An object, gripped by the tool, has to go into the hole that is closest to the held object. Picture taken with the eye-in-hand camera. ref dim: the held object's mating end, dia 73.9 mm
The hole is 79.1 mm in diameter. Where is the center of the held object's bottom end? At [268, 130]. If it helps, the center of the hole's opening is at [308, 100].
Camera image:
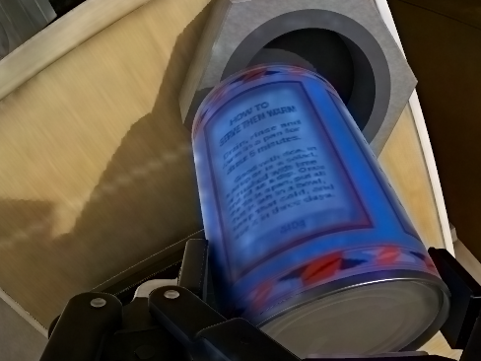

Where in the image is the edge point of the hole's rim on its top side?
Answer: [313, 27]

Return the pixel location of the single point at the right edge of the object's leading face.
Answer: [341, 126]

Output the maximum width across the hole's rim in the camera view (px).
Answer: 146 px

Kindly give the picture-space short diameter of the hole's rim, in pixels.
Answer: 130 px

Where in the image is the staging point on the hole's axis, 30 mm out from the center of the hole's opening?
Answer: [328, 122]

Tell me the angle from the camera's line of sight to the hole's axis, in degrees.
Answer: 28°

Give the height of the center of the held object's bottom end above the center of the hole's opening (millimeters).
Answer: 25 mm

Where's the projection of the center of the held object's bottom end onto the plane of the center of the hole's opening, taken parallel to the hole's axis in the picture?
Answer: [257, 111]

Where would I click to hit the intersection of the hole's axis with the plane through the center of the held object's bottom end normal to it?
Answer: [324, 118]

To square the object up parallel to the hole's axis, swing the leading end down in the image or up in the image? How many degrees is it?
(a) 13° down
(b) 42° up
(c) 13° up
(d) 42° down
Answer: a

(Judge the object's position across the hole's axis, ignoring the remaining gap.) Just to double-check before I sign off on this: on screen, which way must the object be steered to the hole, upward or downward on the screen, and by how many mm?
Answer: Upward, 5 mm

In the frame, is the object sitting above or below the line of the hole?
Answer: Below

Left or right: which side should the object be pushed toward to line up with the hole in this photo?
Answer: right
